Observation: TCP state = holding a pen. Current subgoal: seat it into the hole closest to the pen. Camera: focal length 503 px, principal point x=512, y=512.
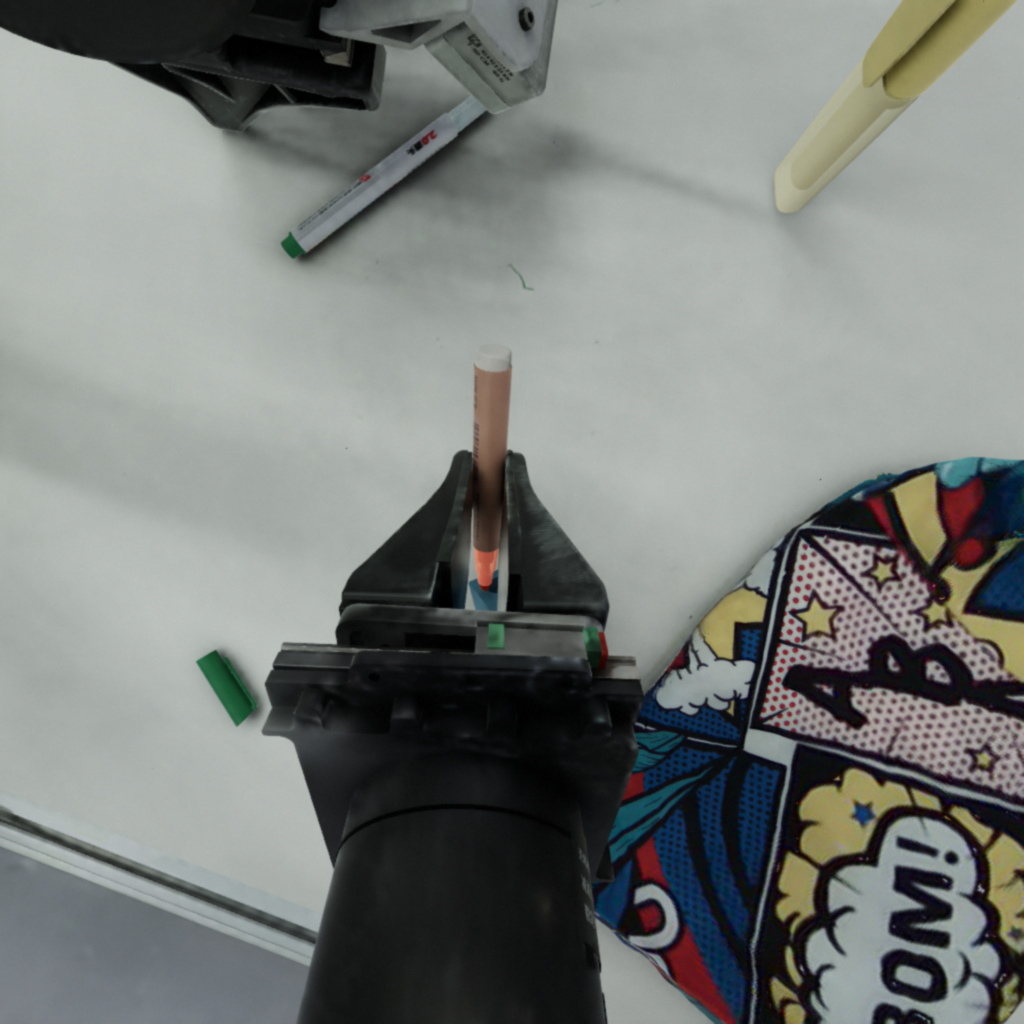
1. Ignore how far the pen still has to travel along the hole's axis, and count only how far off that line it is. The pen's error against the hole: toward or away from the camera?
Toward
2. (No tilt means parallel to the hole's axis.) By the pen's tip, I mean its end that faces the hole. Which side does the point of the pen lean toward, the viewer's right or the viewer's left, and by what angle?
The viewer's left, 11.4°
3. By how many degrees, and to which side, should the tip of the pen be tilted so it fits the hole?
11.4° to the right
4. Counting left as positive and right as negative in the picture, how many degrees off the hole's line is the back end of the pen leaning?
-11.4°
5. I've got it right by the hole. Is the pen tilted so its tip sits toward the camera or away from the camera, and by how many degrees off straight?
Tip away from the camera, 10.6°
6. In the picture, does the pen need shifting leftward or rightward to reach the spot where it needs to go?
It needs shifting rightward.
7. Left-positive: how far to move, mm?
-6.8 mm
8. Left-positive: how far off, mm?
6.8 mm
